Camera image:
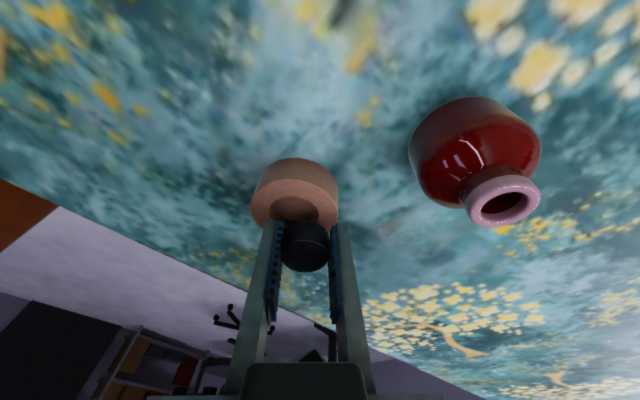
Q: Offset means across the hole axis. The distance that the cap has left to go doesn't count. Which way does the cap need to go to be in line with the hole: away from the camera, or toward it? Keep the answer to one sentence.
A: It needs to go toward the camera.
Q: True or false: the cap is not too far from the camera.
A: False
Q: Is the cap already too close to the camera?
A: No
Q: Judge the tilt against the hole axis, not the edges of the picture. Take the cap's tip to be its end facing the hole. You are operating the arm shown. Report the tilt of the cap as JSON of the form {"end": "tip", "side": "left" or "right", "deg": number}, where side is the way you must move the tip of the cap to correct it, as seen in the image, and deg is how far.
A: {"end": "tip", "side": "right", "deg": 4.0}
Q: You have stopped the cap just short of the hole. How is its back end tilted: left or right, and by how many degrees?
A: Right, 4.0°
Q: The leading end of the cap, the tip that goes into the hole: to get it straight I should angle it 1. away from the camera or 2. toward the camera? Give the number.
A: 2
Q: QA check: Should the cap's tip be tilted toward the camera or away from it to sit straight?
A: The tip should be tilted 8.2° toward the camera.
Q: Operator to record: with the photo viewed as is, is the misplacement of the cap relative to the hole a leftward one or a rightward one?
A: Rightward
